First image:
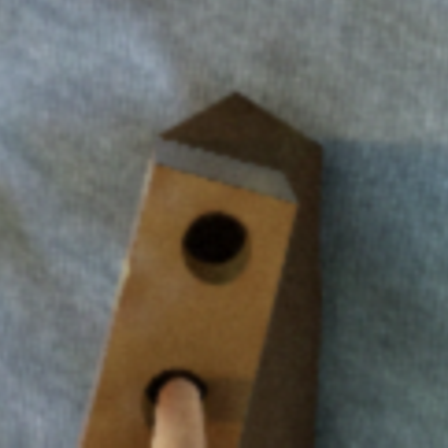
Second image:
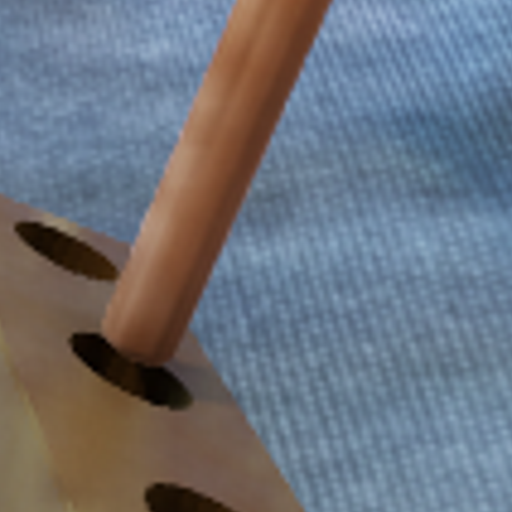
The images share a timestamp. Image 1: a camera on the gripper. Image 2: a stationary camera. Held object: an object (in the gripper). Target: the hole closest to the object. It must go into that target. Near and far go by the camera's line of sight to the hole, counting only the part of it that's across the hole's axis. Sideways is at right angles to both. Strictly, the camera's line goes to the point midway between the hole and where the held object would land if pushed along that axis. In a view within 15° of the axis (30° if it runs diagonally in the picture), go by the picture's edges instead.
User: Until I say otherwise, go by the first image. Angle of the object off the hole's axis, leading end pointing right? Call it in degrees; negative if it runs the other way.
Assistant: 0.5
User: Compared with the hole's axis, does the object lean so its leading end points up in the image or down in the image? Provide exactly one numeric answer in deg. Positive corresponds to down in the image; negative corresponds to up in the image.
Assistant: 3.4
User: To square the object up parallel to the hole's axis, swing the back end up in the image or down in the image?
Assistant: down
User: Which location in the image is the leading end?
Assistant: [179, 399]
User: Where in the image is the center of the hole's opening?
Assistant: [176, 406]
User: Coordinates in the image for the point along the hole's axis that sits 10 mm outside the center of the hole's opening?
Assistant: [177, 422]
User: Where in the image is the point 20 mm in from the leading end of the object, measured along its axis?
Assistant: [179, 424]
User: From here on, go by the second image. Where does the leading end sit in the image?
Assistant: [132, 353]
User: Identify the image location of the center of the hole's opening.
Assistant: [130, 369]
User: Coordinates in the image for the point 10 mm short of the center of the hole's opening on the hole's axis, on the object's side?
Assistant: [186, 254]
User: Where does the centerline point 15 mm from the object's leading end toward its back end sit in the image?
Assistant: [209, 174]
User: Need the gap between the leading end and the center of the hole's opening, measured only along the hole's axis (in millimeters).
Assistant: 0.9
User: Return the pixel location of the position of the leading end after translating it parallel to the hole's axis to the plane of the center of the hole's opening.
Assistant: [127, 363]
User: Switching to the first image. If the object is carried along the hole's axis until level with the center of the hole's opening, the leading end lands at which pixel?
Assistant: [179, 398]
